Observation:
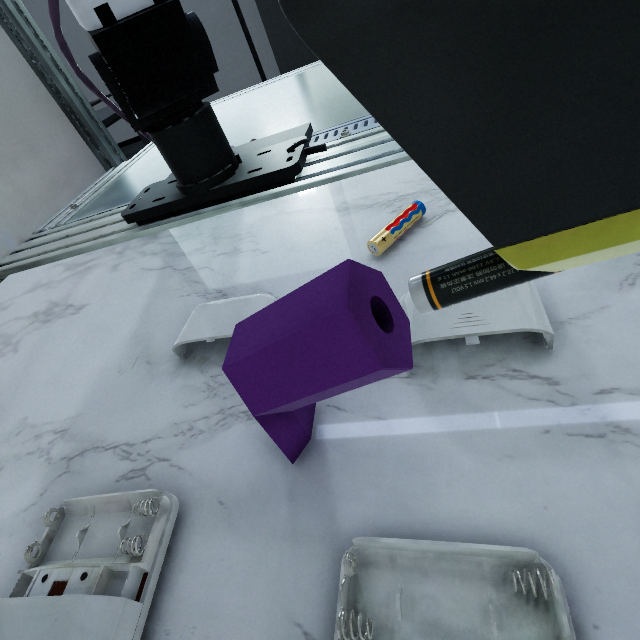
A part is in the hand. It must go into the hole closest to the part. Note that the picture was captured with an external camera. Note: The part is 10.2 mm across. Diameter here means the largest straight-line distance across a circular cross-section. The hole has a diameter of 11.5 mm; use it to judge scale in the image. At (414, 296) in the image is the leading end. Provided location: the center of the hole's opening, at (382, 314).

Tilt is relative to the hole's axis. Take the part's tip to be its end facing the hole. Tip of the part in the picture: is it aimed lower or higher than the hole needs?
higher
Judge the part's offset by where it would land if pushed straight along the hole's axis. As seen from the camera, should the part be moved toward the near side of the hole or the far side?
far
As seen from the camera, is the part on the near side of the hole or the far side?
near
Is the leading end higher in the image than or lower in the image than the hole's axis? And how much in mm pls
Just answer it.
Higher, 0.8 mm
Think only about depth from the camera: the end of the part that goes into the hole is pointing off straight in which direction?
Toward the camera
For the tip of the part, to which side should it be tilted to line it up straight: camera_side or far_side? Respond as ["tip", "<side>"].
["tip", "far_side"]
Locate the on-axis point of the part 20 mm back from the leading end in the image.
(497, 268)
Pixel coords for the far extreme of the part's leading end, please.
(418, 294)
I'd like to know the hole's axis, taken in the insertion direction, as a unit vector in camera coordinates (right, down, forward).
[-0.75, 0.38, 0.54]
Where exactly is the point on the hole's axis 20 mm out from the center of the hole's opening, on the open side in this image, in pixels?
(451, 283)
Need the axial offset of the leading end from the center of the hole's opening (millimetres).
10.8 mm
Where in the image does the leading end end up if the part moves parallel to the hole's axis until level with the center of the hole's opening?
(378, 312)
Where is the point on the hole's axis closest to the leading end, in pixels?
(417, 298)
